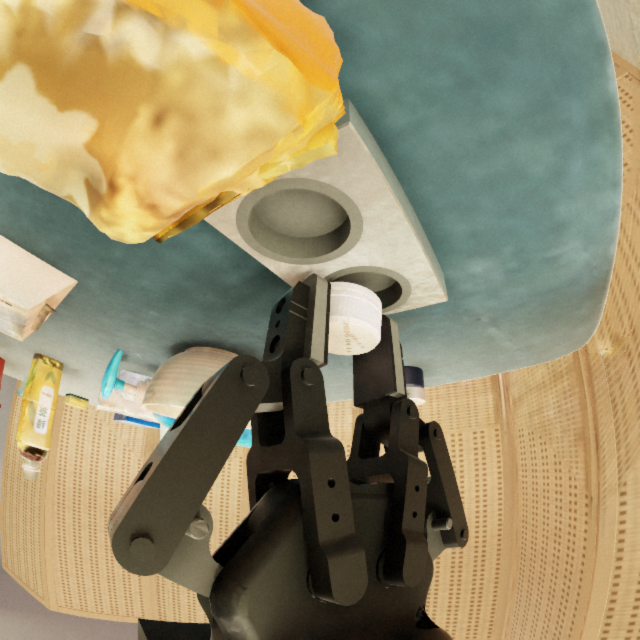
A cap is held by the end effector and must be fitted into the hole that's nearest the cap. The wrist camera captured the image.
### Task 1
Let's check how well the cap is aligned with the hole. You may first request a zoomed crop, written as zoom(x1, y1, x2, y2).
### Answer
zoom(250, 180, 460, 390)
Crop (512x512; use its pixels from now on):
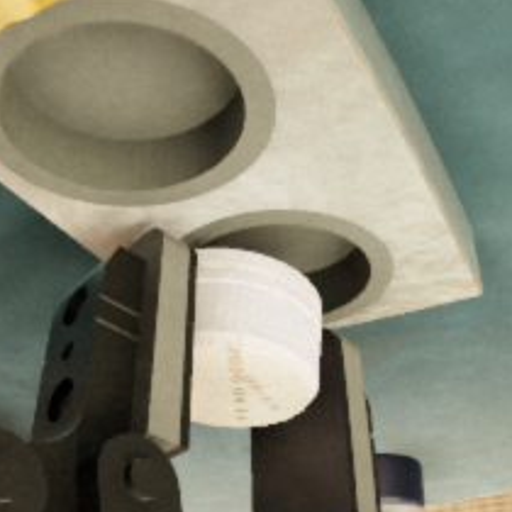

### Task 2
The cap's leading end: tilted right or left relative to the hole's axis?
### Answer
right

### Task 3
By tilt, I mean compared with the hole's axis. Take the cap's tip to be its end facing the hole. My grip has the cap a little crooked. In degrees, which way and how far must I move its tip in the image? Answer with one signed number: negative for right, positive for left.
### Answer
5°

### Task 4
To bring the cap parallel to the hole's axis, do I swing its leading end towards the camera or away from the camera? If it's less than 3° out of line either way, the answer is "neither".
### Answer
towards

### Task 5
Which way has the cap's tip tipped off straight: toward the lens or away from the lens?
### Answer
Away from the lens, by 4°.

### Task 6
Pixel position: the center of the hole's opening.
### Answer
x=277, y=277

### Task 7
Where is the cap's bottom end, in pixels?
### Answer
x=228, y=303

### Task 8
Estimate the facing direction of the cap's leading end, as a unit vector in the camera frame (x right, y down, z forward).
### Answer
[0.13, -0.86, 0.49]

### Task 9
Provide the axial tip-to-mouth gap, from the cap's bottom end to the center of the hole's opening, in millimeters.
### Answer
5.3 mm

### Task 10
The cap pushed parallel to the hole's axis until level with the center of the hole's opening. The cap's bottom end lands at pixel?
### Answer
x=228, y=277

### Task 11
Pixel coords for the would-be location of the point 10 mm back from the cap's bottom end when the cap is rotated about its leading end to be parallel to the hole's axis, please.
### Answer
x=227, y=355

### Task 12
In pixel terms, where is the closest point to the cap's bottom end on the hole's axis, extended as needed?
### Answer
x=278, y=303
